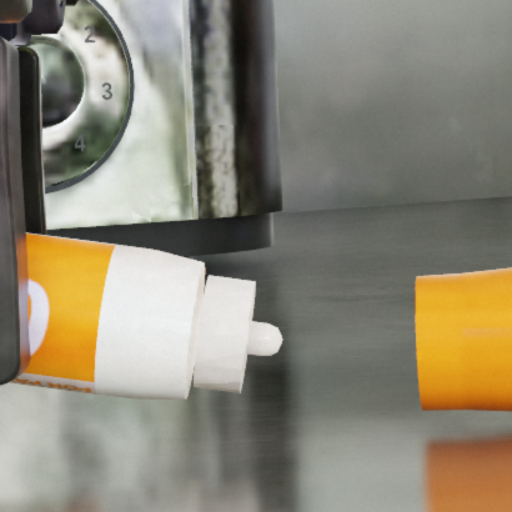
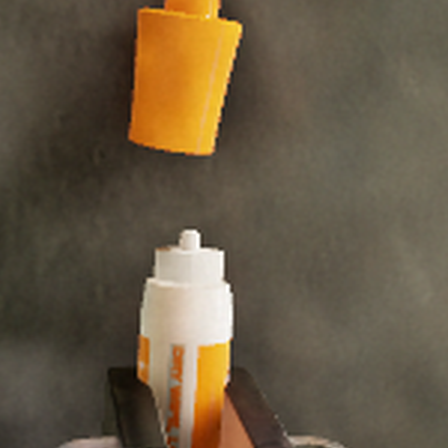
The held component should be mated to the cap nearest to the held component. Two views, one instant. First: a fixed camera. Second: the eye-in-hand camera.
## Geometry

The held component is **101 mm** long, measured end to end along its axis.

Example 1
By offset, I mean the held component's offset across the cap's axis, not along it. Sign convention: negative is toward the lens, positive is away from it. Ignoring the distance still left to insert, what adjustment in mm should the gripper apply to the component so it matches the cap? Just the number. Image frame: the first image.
6.2
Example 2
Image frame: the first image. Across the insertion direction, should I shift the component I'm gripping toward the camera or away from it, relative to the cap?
I should shift it away from the camera.
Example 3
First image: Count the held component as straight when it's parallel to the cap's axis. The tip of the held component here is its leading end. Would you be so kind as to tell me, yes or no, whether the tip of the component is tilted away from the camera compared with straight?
Yes
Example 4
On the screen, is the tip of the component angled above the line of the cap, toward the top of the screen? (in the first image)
No
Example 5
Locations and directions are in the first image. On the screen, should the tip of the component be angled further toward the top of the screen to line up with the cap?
Yes
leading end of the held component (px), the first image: (282, 341)
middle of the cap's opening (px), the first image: (419, 343)
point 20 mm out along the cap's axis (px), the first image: (247, 349)
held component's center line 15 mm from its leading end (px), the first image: (150, 324)
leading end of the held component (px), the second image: (190, 229)
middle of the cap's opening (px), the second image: (170, 144)
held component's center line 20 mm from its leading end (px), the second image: (185, 335)
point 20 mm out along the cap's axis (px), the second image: (153, 249)
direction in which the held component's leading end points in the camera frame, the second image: [0.04, -0.99, -0.15]
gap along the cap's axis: 15.1 mm
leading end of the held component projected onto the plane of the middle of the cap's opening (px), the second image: (204, 150)
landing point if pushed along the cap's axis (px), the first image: (416, 336)
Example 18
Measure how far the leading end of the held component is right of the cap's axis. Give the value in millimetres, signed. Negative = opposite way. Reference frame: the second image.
6.2
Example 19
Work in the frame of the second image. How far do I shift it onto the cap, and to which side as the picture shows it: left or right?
6.2 mm to the left
